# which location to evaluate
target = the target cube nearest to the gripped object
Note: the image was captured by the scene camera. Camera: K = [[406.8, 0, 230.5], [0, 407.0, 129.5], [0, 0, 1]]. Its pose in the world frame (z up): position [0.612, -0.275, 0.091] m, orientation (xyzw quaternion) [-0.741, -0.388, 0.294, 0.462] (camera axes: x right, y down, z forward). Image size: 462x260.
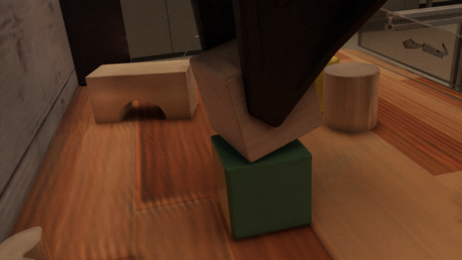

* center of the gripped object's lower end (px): [265, 127]
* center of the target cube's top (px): [257, 143]
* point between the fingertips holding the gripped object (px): [241, 104]
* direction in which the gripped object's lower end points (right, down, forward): [0.25, 0.83, 0.50]
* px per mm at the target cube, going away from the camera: 1.2
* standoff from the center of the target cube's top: 4 mm
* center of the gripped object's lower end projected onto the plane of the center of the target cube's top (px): [265, 137]
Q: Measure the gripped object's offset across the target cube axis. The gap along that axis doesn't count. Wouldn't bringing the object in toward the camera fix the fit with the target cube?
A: Yes
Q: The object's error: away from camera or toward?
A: Away from the camera.
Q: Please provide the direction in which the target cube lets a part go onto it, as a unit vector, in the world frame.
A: [0.00, 0.00, -1.00]
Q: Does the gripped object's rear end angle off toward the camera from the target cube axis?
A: yes
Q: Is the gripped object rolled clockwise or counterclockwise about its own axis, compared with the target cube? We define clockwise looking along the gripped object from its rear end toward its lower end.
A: counterclockwise
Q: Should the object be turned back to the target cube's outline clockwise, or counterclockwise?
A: clockwise
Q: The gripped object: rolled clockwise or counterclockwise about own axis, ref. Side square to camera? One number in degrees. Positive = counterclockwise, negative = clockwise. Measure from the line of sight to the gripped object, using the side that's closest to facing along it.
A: 24
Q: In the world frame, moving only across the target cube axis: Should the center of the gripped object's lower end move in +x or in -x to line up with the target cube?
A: +x
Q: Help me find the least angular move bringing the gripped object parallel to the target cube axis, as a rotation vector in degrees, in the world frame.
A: [-12, 0, 0]
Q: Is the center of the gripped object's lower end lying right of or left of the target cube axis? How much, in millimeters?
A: 3 mm right
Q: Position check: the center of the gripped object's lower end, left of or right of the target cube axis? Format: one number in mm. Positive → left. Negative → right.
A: -3
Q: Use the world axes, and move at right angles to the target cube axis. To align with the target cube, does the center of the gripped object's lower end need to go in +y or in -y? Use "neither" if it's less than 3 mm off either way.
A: -y
